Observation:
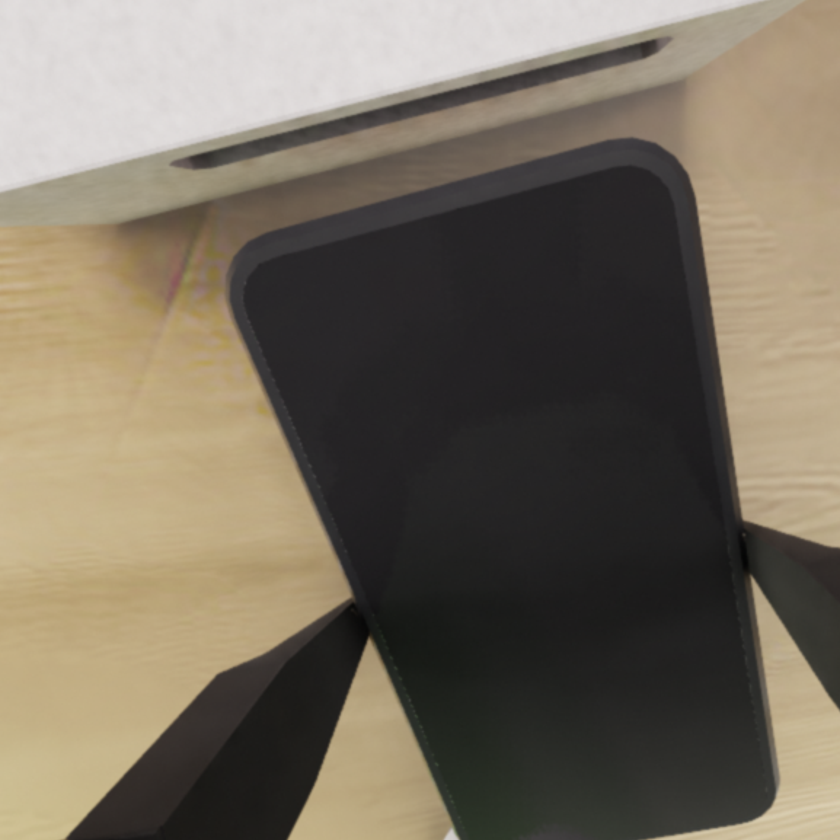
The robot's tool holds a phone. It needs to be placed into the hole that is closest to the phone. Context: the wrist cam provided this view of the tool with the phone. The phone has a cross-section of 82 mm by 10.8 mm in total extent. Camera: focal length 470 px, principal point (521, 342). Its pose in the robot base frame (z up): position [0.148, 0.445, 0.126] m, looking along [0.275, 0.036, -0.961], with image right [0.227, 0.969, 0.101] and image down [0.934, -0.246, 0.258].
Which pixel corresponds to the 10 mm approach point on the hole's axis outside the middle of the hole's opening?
(444, 167)
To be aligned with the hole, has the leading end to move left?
no
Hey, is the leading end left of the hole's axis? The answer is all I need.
yes
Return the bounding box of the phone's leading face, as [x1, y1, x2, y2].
[231, 128, 645, 241]
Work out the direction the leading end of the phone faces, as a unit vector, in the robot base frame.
[-1.00, -0.02, -0.01]
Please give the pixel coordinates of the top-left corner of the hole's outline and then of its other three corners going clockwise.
(158, 164), (680, 32), (653, 56), (201, 171)
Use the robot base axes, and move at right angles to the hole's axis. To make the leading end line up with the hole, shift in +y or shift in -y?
+y
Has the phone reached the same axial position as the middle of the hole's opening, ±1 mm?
no
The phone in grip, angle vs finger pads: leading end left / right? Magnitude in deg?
left, 1°
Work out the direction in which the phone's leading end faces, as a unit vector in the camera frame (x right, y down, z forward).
[-0.25, -0.93, -0.27]
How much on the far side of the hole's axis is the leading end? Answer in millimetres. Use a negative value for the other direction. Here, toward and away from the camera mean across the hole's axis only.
-2.0
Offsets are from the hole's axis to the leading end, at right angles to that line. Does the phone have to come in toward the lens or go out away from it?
out
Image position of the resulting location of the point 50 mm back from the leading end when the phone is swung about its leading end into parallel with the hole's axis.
(510, 445)
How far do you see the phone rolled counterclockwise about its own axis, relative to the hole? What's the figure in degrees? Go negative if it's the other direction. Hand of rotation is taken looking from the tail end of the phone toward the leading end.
+6
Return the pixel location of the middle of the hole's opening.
(427, 105)
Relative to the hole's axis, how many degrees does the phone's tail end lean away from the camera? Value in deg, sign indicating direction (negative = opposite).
-1
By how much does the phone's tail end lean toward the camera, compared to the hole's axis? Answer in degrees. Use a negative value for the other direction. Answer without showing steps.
+1
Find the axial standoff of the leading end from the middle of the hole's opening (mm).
13.0 mm
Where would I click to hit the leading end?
(437, 187)
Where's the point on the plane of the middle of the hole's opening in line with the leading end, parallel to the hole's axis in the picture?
(413, 105)
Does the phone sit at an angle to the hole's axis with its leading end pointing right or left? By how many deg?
0°
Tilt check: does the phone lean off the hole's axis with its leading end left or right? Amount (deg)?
0°
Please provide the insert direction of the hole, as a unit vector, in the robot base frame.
[-1.00, -0.02, 0.00]
